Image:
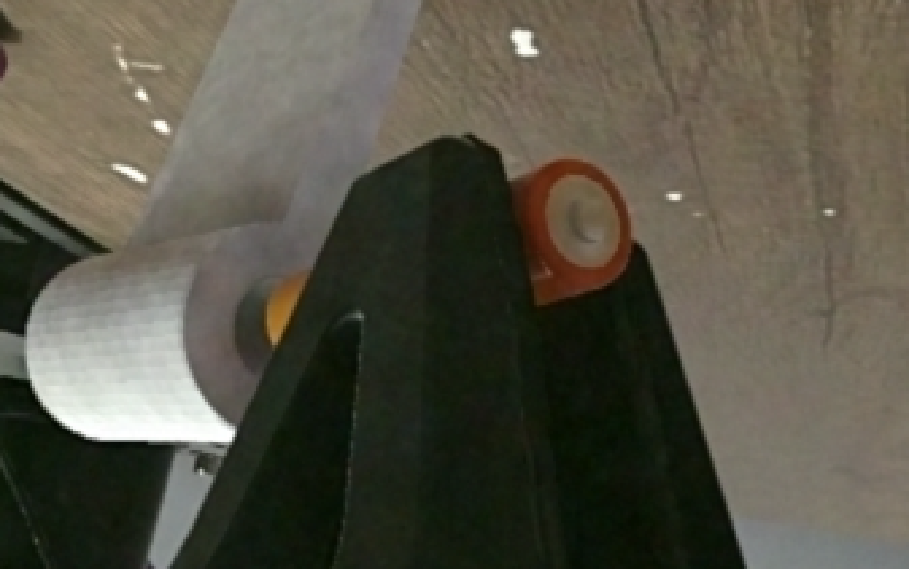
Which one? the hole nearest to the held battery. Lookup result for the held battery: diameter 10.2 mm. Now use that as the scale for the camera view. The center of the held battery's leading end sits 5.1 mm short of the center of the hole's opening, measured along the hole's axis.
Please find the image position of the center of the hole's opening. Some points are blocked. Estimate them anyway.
x=279, y=330
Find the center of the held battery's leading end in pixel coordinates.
x=308, y=322
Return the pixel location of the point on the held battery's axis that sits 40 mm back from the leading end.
x=555, y=231
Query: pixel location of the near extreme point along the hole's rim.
x=233, y=335
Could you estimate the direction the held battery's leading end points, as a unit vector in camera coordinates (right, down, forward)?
[-0.54, 0.22, 0.81]
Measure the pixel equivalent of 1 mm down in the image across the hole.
9.7
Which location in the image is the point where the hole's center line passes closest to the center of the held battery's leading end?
x=306, y=328
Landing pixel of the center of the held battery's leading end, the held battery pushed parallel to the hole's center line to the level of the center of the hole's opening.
x=281, y=325
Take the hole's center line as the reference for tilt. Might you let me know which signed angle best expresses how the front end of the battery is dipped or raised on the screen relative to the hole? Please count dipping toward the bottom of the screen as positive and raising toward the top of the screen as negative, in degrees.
+7°
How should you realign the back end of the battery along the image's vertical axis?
Tilt it down
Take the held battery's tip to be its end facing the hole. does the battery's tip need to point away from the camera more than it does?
no
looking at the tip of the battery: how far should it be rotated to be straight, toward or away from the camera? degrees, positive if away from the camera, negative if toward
-5°
